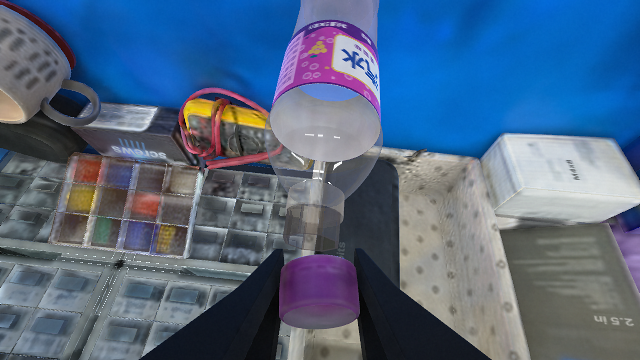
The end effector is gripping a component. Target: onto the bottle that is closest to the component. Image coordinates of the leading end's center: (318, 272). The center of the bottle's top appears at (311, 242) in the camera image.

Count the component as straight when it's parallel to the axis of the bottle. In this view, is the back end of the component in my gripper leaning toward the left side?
No
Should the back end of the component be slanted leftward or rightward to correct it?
It should be slanted leftward.
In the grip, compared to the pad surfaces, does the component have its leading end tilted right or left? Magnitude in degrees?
left, 2.0 deg
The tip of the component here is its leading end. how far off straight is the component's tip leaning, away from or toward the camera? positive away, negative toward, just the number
+13.5°
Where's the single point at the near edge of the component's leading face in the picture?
(319, 254)
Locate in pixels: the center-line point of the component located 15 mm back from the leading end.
(319, 312)
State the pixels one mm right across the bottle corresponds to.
2.4
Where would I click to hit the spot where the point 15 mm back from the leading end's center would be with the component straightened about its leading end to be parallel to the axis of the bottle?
(314, 314)
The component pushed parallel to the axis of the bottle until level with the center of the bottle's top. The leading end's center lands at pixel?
(321, 243)
